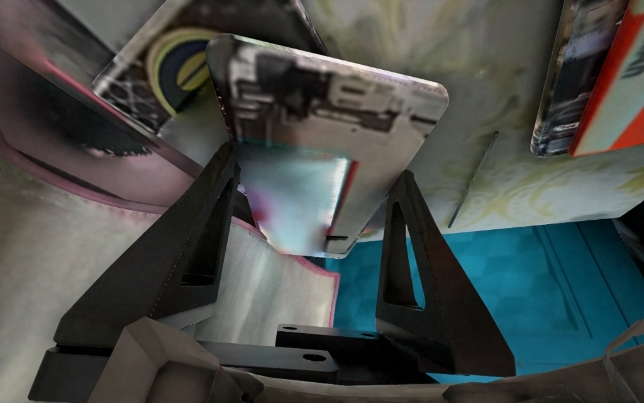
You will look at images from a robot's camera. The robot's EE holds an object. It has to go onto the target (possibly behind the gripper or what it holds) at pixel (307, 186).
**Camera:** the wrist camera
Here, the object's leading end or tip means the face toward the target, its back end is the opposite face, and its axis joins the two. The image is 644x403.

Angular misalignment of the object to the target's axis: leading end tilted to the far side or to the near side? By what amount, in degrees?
3.9° to the far side
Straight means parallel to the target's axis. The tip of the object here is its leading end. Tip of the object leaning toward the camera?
No
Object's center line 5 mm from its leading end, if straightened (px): (309, 207)
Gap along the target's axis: 13.9 mm
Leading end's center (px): (309, 199)
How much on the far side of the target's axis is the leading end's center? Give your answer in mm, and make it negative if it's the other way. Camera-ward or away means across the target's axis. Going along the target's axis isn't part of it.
-7.8
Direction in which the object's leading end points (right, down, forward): [0.04, -0.84, 0.54]
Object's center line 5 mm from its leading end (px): (309, 207)
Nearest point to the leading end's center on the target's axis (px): (306, 205)
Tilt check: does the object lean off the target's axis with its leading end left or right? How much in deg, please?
0.5° right
